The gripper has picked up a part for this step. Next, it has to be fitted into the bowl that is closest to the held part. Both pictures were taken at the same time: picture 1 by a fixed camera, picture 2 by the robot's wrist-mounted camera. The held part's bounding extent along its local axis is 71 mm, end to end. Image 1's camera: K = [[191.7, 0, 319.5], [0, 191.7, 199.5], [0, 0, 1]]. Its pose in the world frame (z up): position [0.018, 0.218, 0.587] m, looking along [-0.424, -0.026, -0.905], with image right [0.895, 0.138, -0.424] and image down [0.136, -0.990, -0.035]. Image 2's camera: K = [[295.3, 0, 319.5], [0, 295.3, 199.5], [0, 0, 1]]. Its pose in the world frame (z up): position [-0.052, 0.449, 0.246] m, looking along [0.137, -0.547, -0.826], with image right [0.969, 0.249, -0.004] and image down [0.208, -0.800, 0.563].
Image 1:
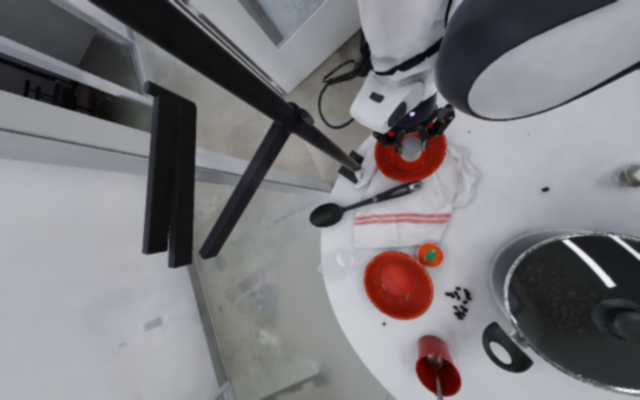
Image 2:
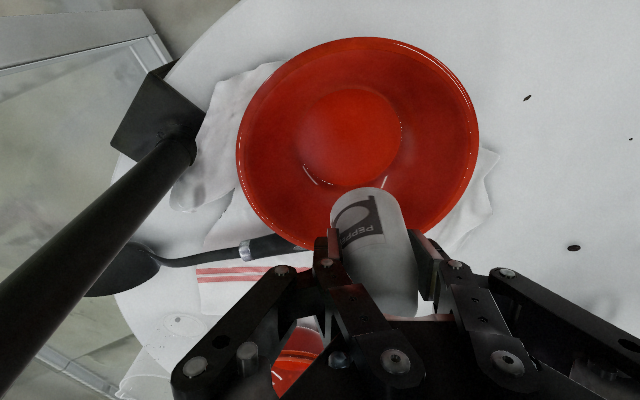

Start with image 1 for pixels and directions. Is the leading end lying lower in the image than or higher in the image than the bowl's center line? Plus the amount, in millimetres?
lower, 15.2 mm
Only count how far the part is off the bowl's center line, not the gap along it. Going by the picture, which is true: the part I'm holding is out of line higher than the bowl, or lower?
lower
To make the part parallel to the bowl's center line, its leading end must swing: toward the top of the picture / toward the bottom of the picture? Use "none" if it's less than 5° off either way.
none
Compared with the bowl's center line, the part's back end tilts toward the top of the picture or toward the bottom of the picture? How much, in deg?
up, 1°
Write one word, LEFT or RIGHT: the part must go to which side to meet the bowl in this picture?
LEFT
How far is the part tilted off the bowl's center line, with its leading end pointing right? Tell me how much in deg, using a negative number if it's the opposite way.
0
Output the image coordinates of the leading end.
(410, 152)
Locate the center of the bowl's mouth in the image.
(408, 149)
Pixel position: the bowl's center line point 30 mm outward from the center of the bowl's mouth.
(407, 146)
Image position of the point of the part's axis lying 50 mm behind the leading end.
(411, 145)
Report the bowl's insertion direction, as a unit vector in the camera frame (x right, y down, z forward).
[0.42, 0.04, 0.91]
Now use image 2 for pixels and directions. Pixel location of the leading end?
(364, 216)
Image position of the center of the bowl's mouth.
(355, 172)
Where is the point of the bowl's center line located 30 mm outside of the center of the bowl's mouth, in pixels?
(360, 196)
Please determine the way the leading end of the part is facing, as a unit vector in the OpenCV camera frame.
[0.00, -0.55, 0.84]
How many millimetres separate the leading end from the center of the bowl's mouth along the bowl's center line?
30.2 mm
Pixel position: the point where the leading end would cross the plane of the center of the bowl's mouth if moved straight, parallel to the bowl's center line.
(359, 191)
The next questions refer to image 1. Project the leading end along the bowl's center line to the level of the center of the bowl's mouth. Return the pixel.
(410, 155)
